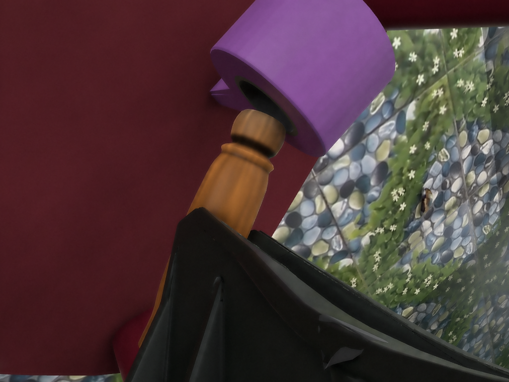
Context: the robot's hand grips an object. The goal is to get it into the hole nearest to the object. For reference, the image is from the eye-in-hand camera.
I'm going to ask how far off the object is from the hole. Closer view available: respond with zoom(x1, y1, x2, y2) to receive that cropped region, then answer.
zoom(110, 10, 340, 240)
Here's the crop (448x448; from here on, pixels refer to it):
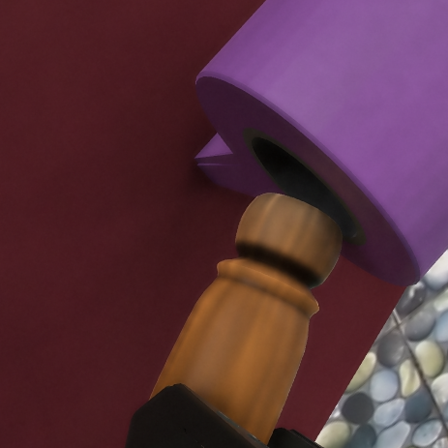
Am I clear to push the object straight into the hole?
No. Tilt the object's tail end 17.2° to the left and 6.5° away from the viewer, pivoting on its leading end. Move the object 2.4 mm to the left and 4.7 mm toward the viewer. Then guide it straight in.
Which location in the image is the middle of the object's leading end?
(301, 213)
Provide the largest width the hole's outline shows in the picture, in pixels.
143
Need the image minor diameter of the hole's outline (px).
32
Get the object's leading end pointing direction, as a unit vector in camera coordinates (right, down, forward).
[0.40, -0.91, 0.11]
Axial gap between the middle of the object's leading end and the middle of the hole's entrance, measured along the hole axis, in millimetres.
2.3 mm
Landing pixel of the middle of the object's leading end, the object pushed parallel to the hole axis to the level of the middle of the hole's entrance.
(310, 203)
